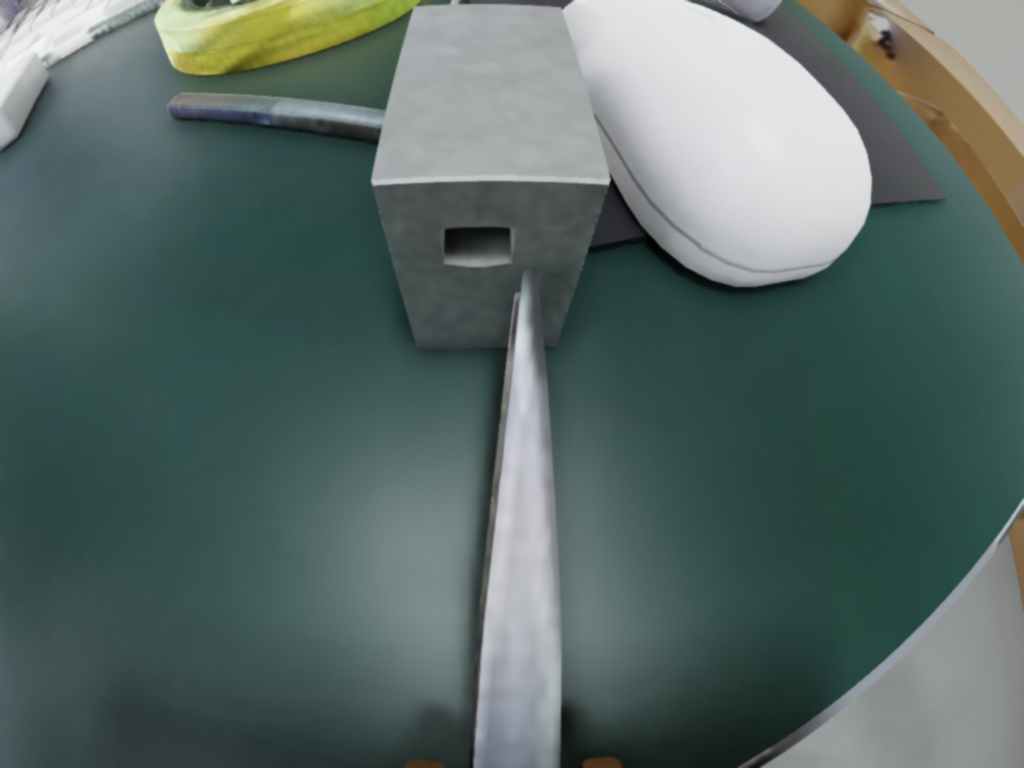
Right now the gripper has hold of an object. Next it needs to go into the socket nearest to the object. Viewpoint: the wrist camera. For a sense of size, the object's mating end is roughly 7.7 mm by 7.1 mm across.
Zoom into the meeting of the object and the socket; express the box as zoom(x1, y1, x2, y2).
zoom(270, 100, 680, 510)
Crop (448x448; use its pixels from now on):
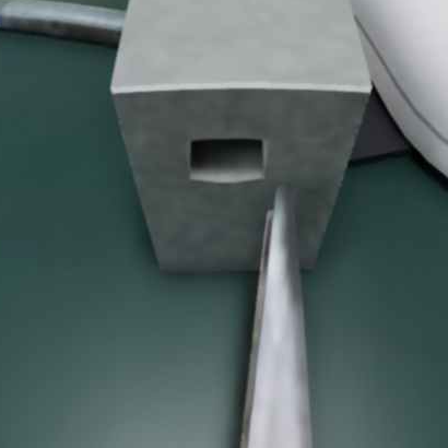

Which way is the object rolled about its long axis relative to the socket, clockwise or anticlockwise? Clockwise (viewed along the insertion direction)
clockwise

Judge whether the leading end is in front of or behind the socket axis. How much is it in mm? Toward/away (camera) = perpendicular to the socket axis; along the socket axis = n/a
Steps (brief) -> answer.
Leading end at (279, 200), socket at (226, 161)
Gap along the axis ≈ 2.4 mm
Pushed straight in, it lands at (277, 183)
Its miss has a component of 24.2 px away from the viewer
Scale that way ≈ 5.14 px/mm
Offset = 24.2 / 5.14 = 4.7 mm
Answer: behind, 4.7 mm

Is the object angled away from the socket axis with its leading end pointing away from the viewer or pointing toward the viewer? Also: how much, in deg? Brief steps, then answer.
If it were straight, the object would be seen about 57° from end-on
It's seen about 62° from end-on
Its tail end leans 62 - 57 = 5° away from the viewer, so its leading end points toward the viewer
Answer: toward, 5°

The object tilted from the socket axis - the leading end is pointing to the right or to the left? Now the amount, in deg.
right, 4°

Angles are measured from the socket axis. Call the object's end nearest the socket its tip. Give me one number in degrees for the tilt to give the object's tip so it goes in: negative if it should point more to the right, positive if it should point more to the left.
+4°

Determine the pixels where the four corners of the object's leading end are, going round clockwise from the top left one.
(277, 185), (293, 186), (280, 215), (266, 213)

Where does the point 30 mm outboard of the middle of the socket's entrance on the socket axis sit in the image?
(232, 446)

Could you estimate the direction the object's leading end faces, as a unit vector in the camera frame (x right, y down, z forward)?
[0.03, -0.96, 0.28]
